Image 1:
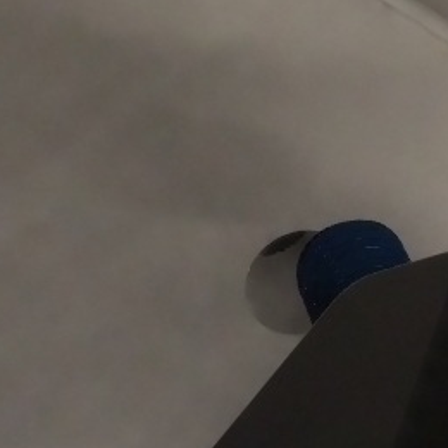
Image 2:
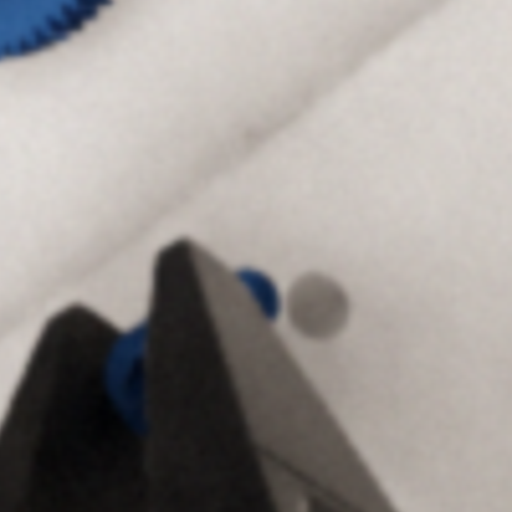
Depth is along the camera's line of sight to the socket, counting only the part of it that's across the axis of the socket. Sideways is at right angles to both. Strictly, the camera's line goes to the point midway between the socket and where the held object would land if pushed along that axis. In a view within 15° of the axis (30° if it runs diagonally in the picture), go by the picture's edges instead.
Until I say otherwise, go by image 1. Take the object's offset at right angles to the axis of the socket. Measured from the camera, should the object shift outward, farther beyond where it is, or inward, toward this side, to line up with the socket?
Outward
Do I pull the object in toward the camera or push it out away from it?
Push it out away from the camera, 5 mm.
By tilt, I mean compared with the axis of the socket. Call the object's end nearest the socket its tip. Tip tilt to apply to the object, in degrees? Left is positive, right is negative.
+3°
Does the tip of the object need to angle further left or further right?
Further left
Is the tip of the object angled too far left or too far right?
Too far right
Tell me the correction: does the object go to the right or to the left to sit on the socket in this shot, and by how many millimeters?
To the left, 4 millimeters
